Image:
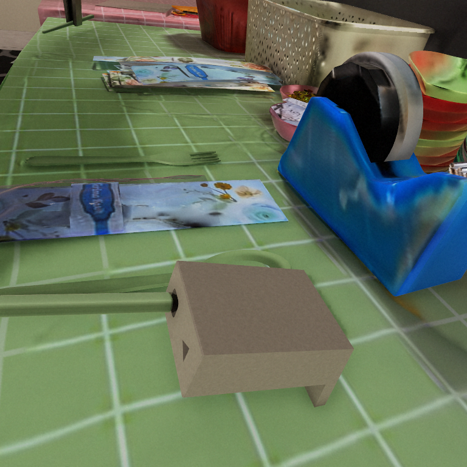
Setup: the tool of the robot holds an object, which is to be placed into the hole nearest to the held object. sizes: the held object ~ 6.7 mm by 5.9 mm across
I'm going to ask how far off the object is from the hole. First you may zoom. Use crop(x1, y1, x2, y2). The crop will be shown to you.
crop(100, 250, 210, 360)
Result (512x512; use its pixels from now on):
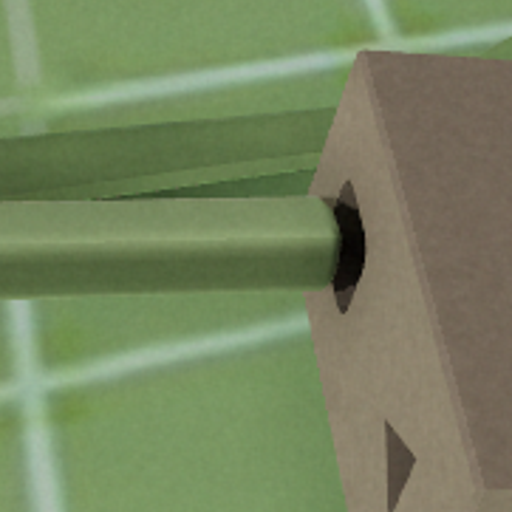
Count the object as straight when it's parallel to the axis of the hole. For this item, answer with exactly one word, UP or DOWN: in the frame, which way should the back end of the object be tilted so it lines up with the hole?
UP
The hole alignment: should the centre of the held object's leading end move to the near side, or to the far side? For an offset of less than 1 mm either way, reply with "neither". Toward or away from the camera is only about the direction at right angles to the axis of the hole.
neither
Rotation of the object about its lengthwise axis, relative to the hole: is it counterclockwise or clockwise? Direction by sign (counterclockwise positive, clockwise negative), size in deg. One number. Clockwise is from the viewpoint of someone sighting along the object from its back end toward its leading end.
13
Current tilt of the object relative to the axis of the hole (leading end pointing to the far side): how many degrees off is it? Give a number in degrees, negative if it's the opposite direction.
-2
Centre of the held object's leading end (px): (331, 242)
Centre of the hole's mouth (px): (345, 246)
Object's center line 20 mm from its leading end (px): (74, 249)
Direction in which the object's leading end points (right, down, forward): [0.91, 0.05, 0.41]
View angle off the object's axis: 75°
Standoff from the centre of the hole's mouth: 1.2 mm
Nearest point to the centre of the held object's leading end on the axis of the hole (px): (330, 246)
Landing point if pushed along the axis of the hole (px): (345, 243)
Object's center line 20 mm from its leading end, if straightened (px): (76, 236)
